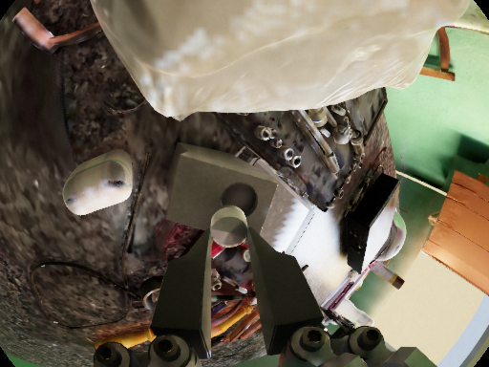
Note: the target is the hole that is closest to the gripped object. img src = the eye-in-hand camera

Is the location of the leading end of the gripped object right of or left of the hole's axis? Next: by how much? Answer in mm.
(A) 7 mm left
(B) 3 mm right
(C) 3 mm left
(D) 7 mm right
A
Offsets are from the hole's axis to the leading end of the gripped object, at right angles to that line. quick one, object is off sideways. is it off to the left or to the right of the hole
to the left
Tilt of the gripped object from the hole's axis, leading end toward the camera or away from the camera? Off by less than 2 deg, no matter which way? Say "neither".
toward
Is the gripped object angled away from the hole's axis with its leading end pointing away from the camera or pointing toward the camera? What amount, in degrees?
toward, 4.2 deg
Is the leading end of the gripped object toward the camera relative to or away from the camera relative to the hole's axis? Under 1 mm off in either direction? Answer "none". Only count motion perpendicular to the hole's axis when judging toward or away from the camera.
away
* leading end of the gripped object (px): [228, 220]
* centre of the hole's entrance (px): [239, 201]
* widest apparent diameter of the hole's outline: 37 px
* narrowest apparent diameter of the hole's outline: 35 px
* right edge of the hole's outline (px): [258, 199]
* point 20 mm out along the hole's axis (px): [241, 213]
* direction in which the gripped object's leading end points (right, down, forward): [-0.10, -0.30, 0.95]
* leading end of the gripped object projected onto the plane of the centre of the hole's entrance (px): [228, 208]
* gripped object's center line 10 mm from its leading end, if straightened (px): [228, 228]
